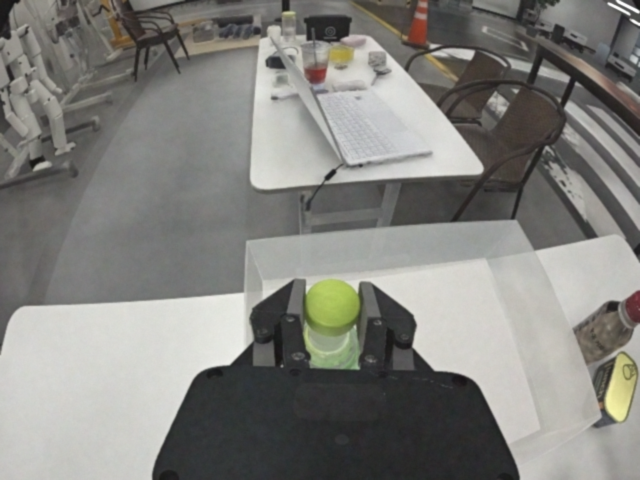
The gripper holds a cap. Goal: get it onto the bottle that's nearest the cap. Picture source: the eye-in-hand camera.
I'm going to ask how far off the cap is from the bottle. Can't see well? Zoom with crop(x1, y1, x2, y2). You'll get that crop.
crop(270, 270, 370, 370)
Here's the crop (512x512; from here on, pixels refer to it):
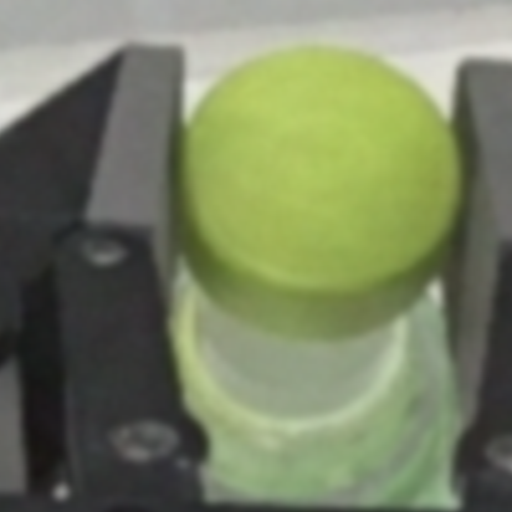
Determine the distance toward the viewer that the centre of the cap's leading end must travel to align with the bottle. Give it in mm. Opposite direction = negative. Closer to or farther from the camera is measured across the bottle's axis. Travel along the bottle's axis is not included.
-2.9
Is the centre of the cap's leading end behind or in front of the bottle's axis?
In front
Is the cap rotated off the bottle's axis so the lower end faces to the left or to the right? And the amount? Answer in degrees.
0°
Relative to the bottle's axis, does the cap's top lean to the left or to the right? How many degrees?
0°
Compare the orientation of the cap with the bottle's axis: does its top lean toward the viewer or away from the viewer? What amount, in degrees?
Away, 1°
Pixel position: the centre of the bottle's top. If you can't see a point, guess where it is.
(298,295)
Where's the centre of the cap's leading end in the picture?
(313,215)
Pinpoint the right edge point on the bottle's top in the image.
(401,307)
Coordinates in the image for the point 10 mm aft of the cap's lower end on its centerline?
(319,172)
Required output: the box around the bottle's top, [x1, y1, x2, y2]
[197, 203, 399, 392]
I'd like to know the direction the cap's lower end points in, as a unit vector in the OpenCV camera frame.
[-0.02, 0.63, 0.78]
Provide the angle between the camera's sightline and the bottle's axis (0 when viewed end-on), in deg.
22°
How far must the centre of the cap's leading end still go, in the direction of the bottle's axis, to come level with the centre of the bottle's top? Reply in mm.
30.2 mm
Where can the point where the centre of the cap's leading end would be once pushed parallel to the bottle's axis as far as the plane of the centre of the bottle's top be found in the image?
(301,317)
